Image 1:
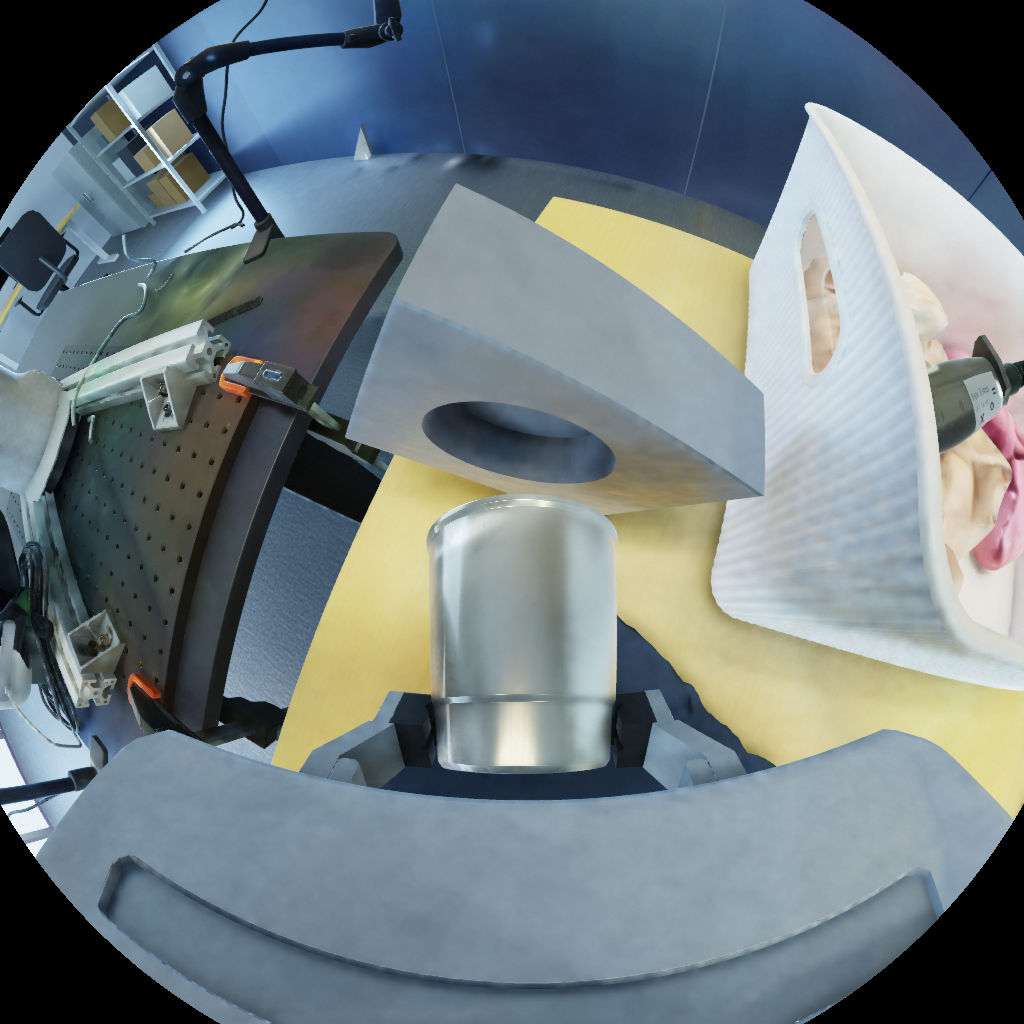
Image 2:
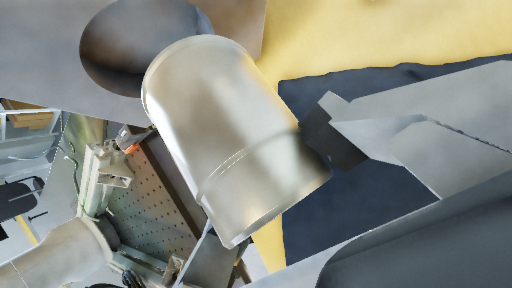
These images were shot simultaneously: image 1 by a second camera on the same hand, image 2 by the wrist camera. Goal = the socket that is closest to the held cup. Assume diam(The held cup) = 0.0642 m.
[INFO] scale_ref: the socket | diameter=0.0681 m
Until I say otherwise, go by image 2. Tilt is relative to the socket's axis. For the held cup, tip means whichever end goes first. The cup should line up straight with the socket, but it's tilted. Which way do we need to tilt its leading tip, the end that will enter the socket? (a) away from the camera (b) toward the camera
b
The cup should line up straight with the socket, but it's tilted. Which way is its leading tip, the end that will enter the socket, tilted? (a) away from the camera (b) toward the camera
a
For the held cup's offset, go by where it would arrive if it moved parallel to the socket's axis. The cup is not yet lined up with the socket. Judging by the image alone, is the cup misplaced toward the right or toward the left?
Toward the right
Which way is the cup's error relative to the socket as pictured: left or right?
Right
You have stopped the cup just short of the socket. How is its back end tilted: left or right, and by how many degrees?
Left, 2°
